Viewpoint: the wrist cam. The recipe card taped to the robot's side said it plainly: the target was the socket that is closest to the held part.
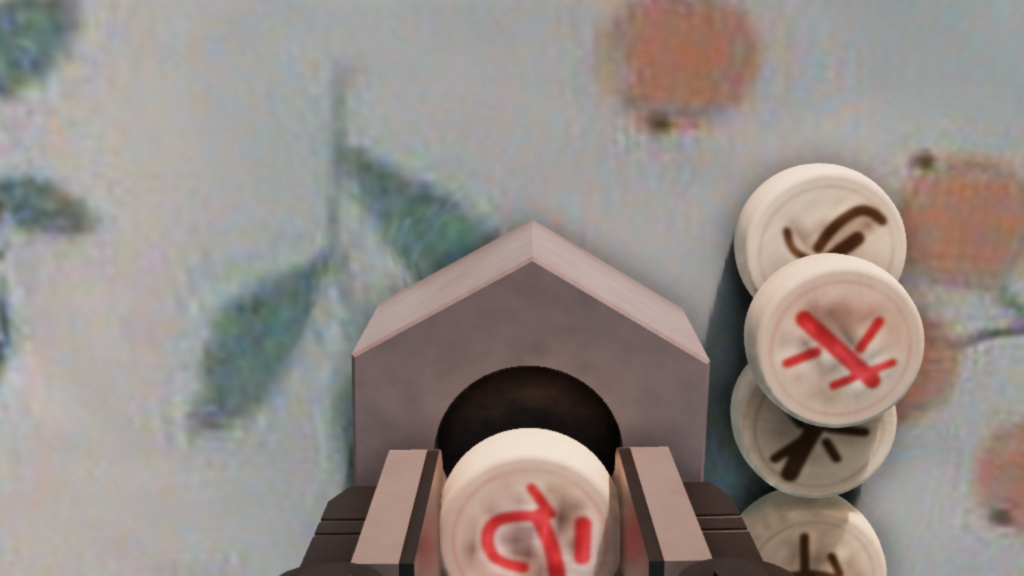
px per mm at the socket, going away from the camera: 6.8
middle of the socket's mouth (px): [528, 456]
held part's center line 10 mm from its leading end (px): [529, 541]
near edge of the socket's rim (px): [529, 365]
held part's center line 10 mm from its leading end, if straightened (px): [529, 541]
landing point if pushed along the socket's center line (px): [529, 505]
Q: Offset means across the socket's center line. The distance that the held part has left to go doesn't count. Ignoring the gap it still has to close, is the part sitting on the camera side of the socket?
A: No
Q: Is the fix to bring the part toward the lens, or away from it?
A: Toward the lens, 7 mm.
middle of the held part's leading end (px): [529, 509]
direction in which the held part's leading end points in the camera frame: [0.01, -0.23, 0.97]
